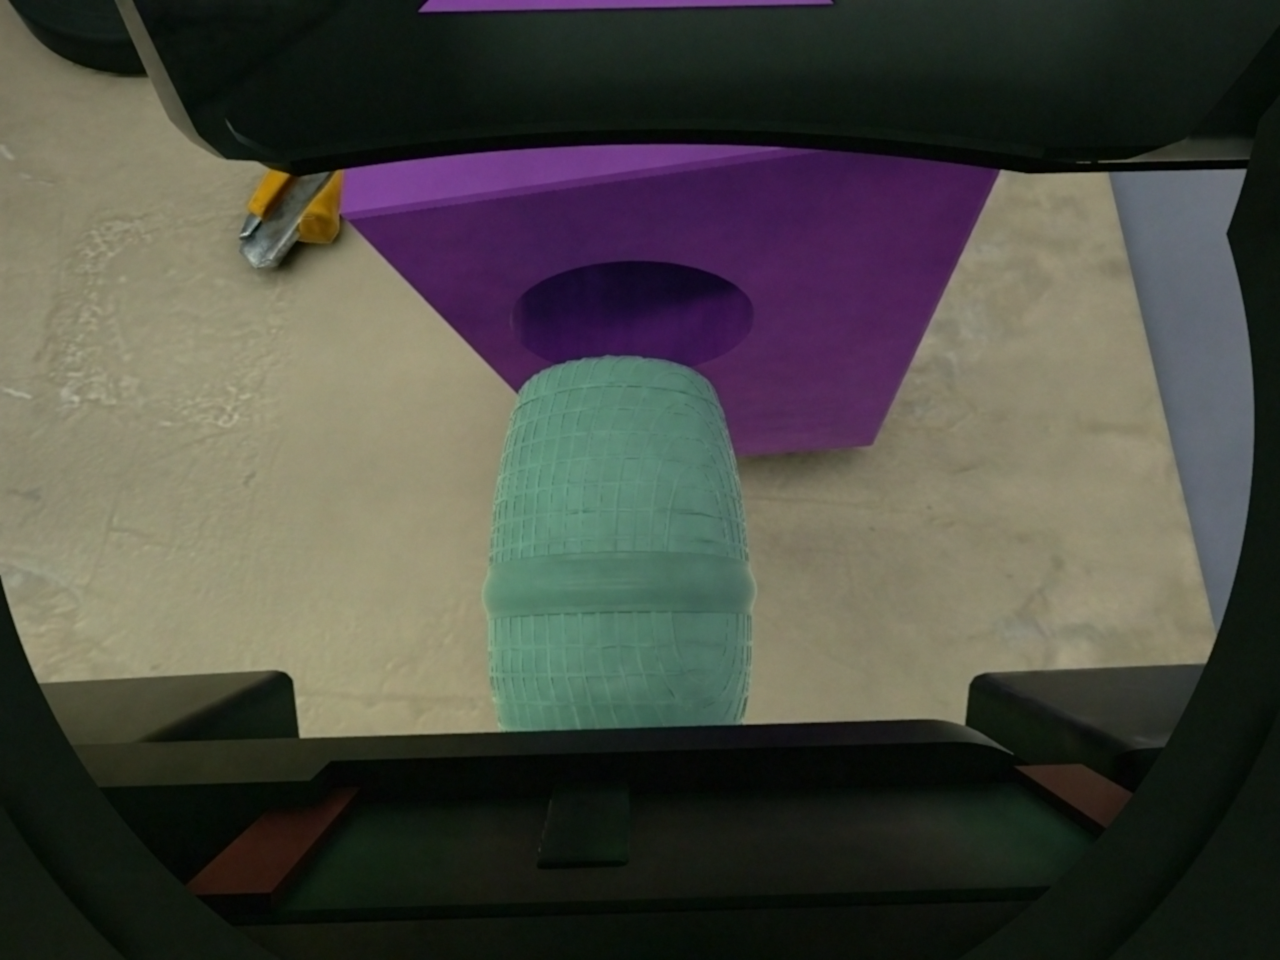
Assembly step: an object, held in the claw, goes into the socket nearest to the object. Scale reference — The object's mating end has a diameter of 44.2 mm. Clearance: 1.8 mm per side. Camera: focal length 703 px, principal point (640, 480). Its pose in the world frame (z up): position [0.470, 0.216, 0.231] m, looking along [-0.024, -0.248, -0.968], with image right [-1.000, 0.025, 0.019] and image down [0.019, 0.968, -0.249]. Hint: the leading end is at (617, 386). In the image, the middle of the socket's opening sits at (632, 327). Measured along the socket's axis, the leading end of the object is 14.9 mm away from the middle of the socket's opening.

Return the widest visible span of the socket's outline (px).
244
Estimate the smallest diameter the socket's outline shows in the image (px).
114
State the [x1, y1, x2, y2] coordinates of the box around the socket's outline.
[510, 260, 754, 374]
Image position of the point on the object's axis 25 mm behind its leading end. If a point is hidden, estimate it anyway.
(619, 520)
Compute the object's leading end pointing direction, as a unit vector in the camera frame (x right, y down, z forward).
[-0.02, -0.97, 0.24]
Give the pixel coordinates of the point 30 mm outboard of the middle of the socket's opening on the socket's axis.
(636, 474)
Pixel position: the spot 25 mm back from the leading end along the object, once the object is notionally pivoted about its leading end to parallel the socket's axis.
(619, 519)
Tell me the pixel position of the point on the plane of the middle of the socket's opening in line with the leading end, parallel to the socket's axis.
(616, 312)
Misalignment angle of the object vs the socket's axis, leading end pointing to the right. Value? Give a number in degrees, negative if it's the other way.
0
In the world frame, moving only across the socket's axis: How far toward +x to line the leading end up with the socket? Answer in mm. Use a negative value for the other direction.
-3.2
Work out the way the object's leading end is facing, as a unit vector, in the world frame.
[-0.01, -1.00, 0.01]
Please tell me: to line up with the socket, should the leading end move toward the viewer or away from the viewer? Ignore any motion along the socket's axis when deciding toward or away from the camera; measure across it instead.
away
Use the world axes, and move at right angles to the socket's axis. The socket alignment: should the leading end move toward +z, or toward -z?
-z
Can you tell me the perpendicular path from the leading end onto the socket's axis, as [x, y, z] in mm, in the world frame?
[-3.2, 0.0, -6.3]
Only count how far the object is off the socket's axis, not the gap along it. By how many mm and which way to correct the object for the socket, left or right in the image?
3.1 mm right
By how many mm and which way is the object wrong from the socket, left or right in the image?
3.1 mm left
